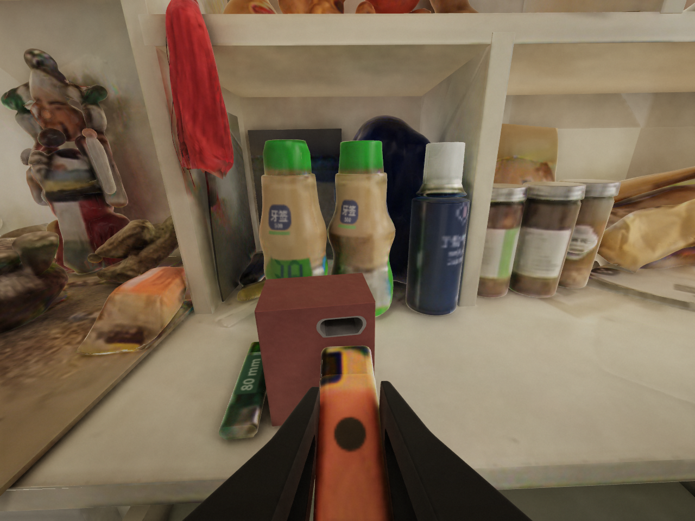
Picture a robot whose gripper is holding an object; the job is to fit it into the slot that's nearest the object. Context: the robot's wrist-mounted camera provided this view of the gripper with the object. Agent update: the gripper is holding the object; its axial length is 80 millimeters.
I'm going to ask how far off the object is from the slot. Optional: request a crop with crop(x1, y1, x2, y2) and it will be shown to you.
crop(200, 191, 530, 521)
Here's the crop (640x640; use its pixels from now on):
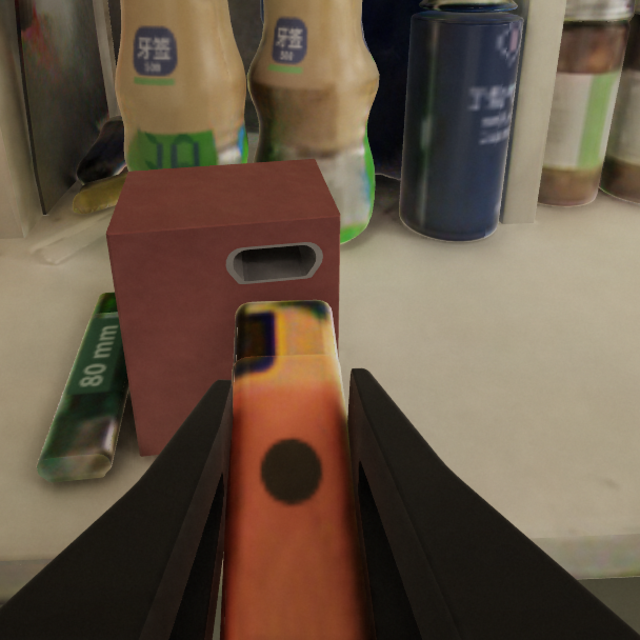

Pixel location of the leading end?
(283,311)

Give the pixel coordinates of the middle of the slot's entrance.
(274,263)

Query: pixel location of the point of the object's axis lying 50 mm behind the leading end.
(295,576)

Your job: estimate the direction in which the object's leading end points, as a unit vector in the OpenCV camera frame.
[-0.04, -0.56, 0.83]

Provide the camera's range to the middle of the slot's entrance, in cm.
15.6 cm

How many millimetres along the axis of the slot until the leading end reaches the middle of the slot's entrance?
25.7 mm

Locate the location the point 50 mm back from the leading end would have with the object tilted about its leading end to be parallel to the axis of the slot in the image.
(324,529)

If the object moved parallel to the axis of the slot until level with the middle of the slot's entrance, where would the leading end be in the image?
(272,252)

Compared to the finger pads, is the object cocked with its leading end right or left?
left

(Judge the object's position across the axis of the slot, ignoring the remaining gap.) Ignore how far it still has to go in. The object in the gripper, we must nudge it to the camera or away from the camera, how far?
Away from the camera, 3.6 mm.

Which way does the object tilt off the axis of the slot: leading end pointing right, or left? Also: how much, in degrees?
right, 7 deg

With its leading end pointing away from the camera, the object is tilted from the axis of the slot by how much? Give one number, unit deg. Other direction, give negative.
-14

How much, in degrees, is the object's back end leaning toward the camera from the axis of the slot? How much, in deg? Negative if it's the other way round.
-14
